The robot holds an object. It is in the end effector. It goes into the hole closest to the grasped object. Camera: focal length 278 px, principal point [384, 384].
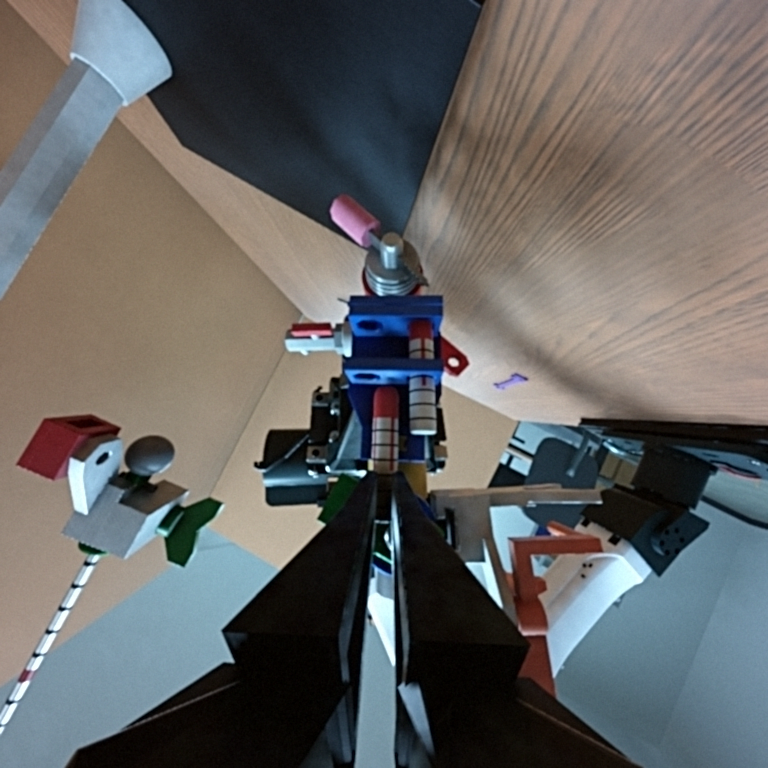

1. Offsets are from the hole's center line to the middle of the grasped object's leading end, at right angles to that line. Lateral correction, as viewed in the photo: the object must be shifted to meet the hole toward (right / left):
Left
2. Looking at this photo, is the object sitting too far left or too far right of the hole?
It's sitting too far right.
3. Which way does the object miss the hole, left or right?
right
